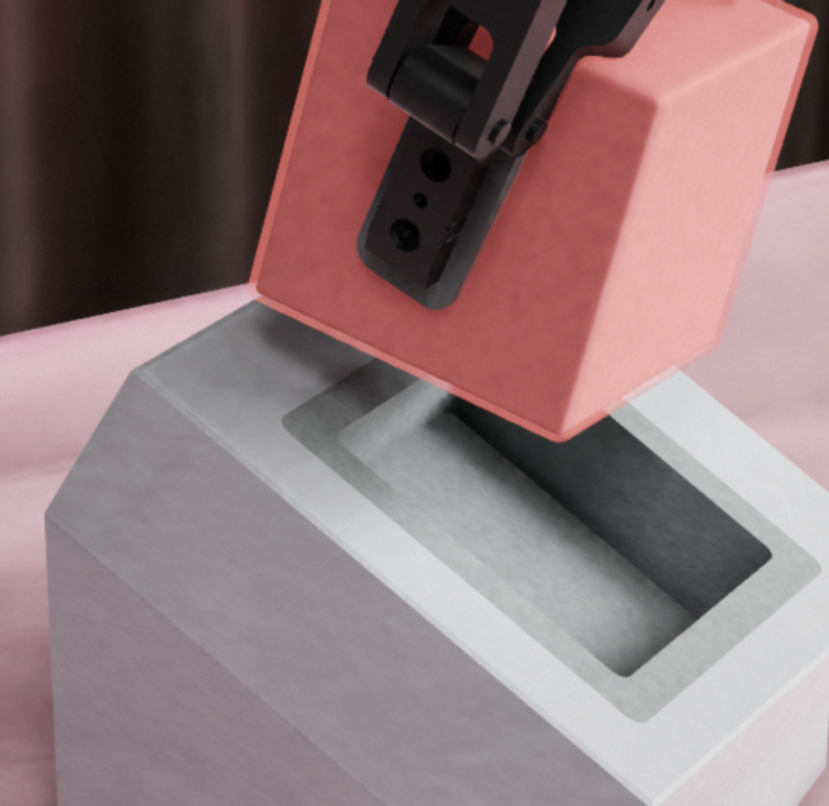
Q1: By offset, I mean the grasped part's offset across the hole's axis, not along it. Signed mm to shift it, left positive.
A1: -30.4 mm
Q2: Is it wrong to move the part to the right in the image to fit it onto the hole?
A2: No
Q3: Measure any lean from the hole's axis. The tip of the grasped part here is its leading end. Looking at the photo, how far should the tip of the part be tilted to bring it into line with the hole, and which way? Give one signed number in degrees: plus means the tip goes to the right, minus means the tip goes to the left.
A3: -16°
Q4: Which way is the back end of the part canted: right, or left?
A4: It's canted left.
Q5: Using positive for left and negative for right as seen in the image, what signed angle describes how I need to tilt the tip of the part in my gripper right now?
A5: 16°
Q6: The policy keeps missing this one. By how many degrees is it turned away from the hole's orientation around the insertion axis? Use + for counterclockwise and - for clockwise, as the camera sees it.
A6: -2°
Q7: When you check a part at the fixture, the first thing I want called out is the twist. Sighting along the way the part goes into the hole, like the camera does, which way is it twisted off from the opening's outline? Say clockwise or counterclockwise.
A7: clockwise
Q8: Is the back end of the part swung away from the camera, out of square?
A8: Yes
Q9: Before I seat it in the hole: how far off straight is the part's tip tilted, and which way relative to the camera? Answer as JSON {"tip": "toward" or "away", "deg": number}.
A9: {"tip": "toward", "deg": 5}
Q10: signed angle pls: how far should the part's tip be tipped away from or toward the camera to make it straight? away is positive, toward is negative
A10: +5°
